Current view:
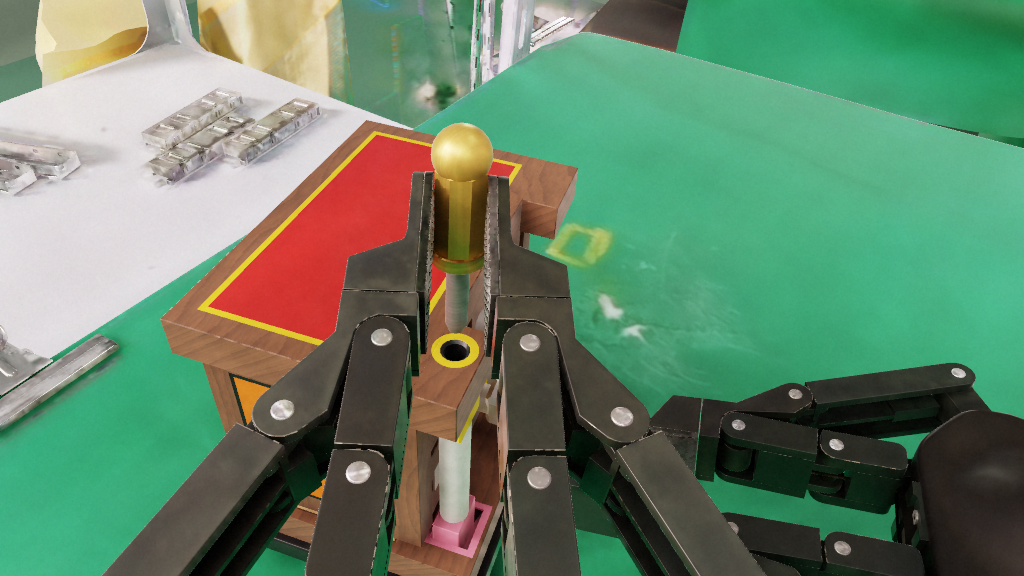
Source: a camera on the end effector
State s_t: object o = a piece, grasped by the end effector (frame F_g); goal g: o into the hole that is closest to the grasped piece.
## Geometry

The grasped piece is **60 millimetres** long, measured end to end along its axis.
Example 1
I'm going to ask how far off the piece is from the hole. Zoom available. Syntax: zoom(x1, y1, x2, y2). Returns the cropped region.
zoom(380, 250, 530, 400)
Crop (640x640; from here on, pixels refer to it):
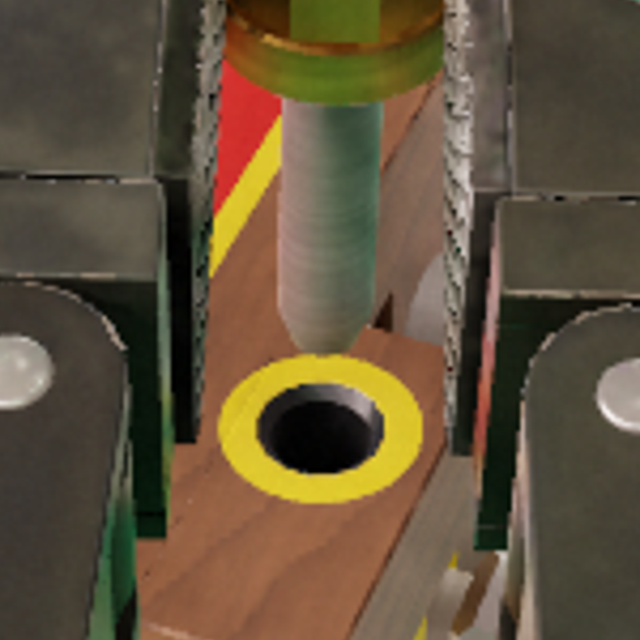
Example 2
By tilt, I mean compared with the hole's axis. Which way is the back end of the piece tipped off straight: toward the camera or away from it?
The back end is tipped away from the camera.
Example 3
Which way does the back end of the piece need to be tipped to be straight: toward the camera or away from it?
The back end needs to be tipped toward the camera.
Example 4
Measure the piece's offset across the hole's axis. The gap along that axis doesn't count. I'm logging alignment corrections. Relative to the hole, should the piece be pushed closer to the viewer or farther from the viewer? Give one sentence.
It should be pushed closer to the viewer.
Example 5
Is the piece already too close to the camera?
No
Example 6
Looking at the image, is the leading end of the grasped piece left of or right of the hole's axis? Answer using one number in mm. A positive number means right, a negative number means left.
0
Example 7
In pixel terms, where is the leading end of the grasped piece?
(324, 337)
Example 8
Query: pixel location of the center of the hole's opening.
(321, 427)
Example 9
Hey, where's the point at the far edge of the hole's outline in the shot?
(321, 386)
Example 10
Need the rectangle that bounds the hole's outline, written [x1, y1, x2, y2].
[264, 386, 377, 468]
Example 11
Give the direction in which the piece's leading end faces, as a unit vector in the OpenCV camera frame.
[-0.08, 0.77, 0.63]
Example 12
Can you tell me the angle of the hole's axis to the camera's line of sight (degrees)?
44
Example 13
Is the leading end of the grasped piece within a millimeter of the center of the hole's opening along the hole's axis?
No
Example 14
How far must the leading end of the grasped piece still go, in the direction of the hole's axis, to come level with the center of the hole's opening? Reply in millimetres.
5 mm
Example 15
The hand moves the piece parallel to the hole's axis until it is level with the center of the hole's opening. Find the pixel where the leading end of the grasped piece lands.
(323, 398)
